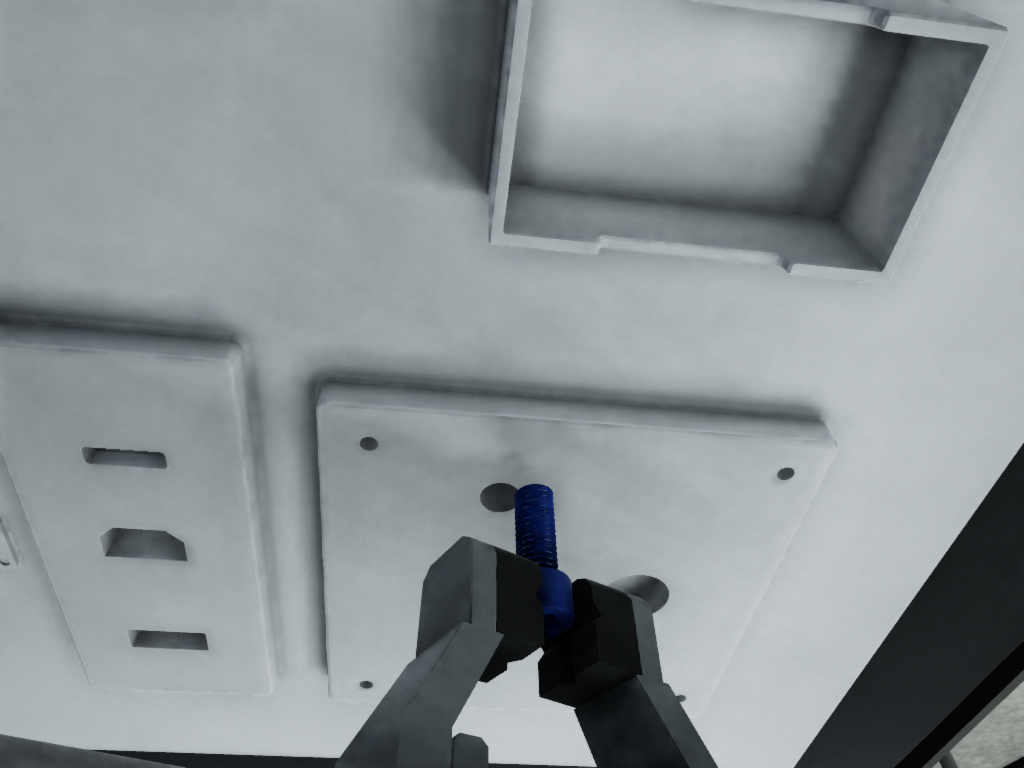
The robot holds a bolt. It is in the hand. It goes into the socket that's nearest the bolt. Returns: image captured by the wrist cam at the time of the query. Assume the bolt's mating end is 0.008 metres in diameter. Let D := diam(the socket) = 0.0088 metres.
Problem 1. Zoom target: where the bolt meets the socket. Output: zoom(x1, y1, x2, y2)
zoom(350, 400, 660, 710)
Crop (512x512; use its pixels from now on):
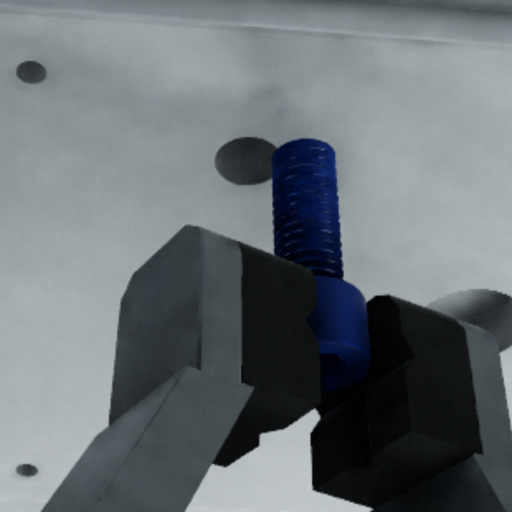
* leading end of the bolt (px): x=303, y=156
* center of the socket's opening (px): x=248, y=161
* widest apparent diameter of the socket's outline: 66 px
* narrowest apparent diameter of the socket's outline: 46 px
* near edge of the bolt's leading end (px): x=302, y=136
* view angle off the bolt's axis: 55°
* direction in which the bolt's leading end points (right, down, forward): [-0.02, -0.72, 0.69]
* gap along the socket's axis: 7.4 mm
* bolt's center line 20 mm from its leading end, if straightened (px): x=312, y=283
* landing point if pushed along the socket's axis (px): x=300, y=115
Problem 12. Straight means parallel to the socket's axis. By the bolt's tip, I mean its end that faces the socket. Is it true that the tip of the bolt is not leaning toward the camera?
No
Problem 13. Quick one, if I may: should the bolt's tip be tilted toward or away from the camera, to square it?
Away
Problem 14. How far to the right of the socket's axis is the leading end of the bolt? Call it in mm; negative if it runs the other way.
7.2
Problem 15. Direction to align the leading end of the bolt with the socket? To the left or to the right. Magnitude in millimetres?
left, 7.2 mm
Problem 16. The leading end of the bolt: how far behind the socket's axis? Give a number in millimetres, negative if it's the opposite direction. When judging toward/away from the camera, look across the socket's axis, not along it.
-8.2
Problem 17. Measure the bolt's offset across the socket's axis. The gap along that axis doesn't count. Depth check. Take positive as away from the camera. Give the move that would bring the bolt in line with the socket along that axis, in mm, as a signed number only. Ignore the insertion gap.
+8.2
